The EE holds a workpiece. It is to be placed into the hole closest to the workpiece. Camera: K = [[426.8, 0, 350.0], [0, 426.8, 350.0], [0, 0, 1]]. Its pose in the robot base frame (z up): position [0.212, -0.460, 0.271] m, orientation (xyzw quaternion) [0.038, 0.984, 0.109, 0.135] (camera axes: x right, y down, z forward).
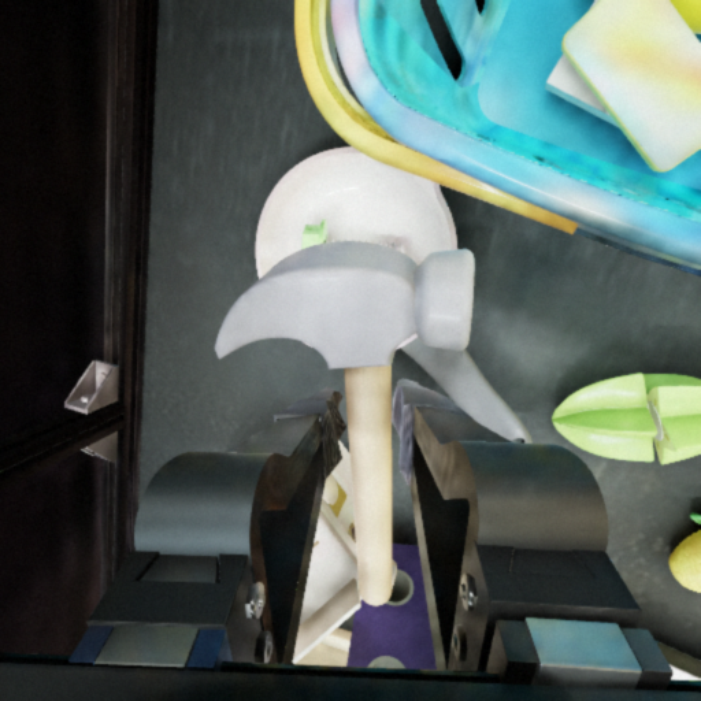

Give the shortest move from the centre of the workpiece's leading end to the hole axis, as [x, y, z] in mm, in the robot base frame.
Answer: [-2.2, 2.5, 7.3]
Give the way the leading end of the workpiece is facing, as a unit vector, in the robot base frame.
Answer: [0.12, 0.95, -0.29]
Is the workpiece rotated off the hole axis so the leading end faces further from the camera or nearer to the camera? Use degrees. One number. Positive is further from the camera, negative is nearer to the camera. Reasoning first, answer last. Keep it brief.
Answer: If it were straight, the workpiece would be seen about 30° from end-on
It's seen about 31° from end-on
Its tail end leans 31 - 30 = 1° further from the camera, so its leading end points nearer to the camera
Answer: -1
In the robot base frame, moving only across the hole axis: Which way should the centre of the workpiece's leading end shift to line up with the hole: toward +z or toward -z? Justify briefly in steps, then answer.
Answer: Move to the right ≈ 0.0 mm, along [-0.96, -0.01, -0.29]
Move further from the camera ≈ -8.0 mm, along [0.28, -0.32, -0.91]
z: 0.0 × -0.29 + -8.0 × -0.91 = 7.3 mm
Answer: +z
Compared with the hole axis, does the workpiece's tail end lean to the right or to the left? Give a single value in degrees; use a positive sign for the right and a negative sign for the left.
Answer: +2
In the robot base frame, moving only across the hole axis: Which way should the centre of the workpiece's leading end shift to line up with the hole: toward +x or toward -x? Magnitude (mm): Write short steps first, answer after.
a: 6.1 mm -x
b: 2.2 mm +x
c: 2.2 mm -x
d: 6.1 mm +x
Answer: Move to the right ≈ 0.0 mm, along [-0.96, -0.01, -0.29]
Move further from the camera ≈ -8.0 mm, along [0.28, -0.32, -0.91]
x: 0.0 × -0.96 + -8.0 × 0.28 = -2.2 mm
Answer: c
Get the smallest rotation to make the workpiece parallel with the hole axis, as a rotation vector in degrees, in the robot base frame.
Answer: [-1, 1, 2]
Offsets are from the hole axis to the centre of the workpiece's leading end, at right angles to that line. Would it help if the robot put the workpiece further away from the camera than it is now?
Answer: No
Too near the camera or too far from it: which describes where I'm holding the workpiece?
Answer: Too far from it.
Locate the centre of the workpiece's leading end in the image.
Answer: (375, 590)
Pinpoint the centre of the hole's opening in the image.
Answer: (386, 681)
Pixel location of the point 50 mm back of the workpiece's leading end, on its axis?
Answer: (371, 515)
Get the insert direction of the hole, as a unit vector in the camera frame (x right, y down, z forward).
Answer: [0.10, 0.86, 0.50]
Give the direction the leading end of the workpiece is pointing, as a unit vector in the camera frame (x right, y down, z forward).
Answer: [0.06, 0.86, 0.50]
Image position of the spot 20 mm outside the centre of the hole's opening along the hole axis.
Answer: (384, 661)
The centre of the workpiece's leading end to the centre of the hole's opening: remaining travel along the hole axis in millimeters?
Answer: 66.2 mm
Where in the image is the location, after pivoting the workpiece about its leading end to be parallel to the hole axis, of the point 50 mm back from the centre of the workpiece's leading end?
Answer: (366, 516)
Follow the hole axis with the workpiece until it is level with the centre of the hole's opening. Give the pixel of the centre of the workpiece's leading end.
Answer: (384, 663)
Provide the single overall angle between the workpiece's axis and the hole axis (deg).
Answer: 2°
